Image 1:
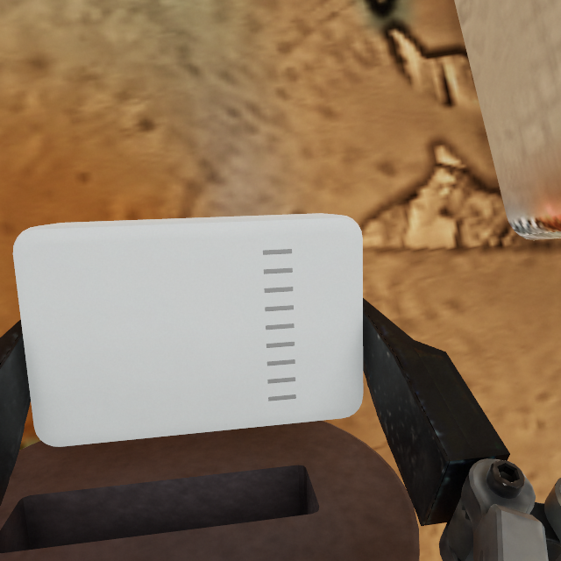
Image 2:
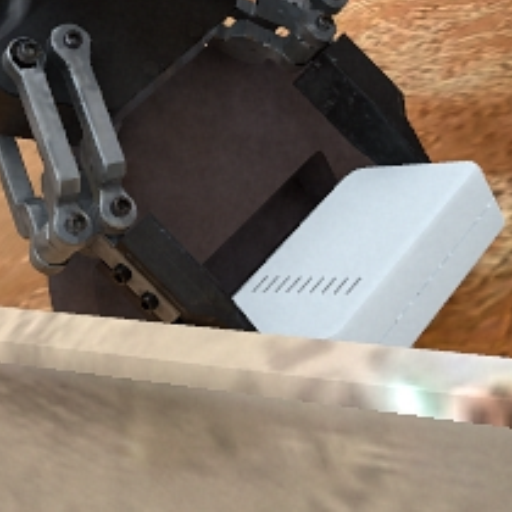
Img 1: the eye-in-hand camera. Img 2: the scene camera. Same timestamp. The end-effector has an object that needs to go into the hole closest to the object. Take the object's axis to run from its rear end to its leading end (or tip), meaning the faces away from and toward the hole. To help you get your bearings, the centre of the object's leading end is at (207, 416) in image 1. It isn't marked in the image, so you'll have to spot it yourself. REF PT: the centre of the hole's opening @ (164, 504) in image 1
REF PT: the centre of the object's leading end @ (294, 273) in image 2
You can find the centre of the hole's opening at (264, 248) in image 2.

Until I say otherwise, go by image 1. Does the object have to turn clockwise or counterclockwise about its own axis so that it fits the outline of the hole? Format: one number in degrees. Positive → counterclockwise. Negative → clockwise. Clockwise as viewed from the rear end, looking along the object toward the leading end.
-1

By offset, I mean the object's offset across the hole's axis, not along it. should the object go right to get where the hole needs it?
no

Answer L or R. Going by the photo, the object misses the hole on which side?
R

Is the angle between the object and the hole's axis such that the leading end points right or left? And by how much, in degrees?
1° left

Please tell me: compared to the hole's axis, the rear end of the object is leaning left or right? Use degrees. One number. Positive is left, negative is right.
-1

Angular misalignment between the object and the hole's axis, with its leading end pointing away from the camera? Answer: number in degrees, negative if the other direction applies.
0
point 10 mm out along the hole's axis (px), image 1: (161, 470)
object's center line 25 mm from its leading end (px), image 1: (202, 324)
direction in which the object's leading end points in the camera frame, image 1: [0.03, 0.99, 0.16]
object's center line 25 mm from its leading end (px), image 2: (356, 274)
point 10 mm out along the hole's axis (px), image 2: (286, 248)
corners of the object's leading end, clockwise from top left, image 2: (348, 170), (377, 225), (235, 387), (200, 328)
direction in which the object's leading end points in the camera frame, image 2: [-0.71, 0.07, 0.70]
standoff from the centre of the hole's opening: 23.9 mm
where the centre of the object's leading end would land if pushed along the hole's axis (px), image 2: (240, 274)
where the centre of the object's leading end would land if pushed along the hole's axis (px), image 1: (213, 498)

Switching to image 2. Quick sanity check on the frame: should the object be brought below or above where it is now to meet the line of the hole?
Above

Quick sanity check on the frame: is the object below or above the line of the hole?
Below
